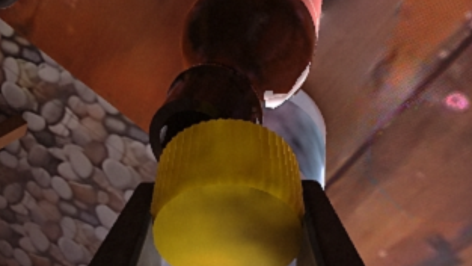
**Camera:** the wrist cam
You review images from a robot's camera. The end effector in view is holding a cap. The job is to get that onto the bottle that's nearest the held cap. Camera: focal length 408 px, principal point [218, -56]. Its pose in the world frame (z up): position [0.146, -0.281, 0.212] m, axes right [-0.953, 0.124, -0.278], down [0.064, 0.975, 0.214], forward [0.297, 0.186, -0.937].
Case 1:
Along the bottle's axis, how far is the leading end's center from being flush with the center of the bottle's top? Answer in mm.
5.3 mm

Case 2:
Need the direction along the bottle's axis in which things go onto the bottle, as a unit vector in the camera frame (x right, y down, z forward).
[0.28, -0.21, 0.94]

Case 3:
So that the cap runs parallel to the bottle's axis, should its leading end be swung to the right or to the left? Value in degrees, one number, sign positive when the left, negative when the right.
-17

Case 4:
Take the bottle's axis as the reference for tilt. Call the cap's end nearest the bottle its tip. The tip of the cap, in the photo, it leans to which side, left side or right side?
left

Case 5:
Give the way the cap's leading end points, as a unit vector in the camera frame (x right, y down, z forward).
[0.03, -0.38, 0.93]

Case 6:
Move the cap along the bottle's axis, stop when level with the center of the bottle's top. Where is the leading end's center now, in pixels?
[233, 155]

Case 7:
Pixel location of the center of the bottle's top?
[196, 145]

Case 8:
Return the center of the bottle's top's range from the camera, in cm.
11.0 cm

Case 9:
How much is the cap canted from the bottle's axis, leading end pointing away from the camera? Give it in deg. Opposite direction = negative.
-4

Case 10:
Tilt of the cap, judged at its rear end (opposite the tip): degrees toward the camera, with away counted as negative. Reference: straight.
-4°

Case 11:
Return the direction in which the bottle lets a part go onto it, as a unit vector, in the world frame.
[0.00, 0.00, -1.00]

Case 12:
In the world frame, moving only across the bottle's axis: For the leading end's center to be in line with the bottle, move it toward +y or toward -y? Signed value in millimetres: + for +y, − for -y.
-1.6

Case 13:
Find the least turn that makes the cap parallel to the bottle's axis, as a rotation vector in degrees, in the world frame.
[11, 13, 0]

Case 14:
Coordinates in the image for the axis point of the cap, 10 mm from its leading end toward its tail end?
[227, 216]

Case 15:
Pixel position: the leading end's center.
[228, 172]

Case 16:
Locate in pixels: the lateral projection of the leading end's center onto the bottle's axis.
[189, 161]

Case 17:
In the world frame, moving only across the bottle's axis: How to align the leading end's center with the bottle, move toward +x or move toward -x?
+x

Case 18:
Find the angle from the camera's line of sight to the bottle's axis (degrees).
43°

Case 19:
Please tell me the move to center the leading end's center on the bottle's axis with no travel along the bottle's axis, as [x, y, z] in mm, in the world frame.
[9.1, -1.6, 0.0]
